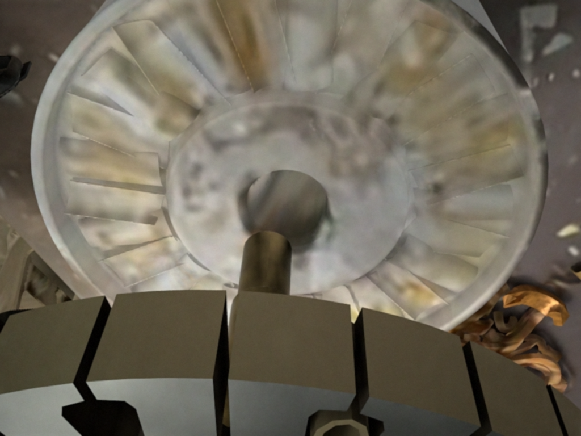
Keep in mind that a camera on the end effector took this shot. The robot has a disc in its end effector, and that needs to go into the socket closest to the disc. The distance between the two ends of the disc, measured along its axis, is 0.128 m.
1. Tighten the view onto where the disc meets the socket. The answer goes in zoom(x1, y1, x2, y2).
zoom(190, 130, 450, 390)
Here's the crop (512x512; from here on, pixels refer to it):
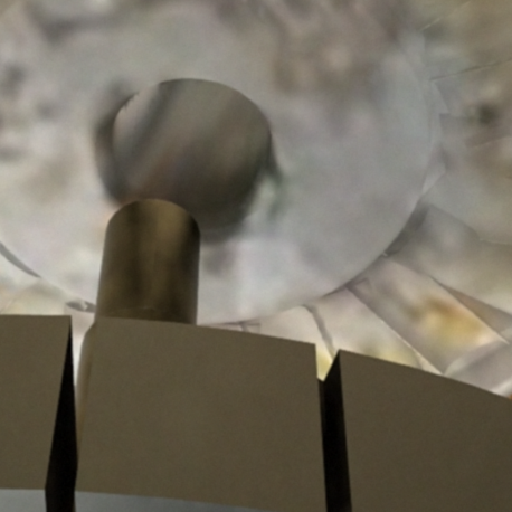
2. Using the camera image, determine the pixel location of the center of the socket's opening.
(190, 158)
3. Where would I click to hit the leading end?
(153, 234)
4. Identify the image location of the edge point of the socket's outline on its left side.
(96, 150)
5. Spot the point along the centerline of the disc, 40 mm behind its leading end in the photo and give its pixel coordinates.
(132, 468)
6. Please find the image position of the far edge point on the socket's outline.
(183, 228)
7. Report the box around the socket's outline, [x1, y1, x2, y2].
[97, 81, 283, 228]
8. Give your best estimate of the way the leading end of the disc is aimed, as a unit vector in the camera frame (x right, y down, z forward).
[0.03, -0.62, 0.78]
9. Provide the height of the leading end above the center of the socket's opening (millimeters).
3.3 mm
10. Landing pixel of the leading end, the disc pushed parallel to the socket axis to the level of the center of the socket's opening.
(154, 219)
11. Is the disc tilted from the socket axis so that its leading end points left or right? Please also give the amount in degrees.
left, 1°
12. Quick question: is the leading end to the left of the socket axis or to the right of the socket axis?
left
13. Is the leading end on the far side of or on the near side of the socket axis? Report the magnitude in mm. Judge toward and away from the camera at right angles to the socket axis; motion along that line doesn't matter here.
far side, 11.4 mm
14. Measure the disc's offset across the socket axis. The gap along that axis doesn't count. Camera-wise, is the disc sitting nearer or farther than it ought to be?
farther
